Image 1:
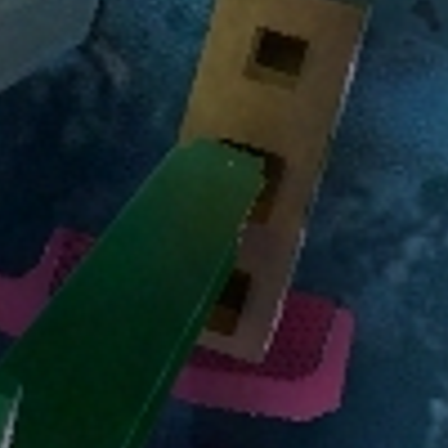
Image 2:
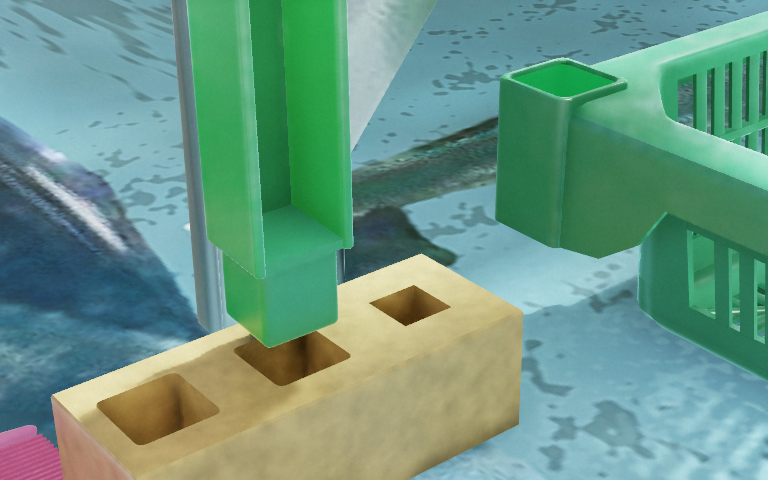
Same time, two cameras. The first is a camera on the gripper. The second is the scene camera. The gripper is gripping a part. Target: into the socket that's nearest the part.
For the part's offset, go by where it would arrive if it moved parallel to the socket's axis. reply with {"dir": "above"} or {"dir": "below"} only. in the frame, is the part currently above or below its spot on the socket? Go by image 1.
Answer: {"dir": "above"}
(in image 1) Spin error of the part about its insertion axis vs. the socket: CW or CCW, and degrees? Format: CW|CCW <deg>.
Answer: CW 3
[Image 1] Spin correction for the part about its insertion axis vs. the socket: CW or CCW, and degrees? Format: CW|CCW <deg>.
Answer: CCW 3
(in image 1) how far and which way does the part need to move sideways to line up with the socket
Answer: 4 mm right
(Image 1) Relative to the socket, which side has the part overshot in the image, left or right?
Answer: Left
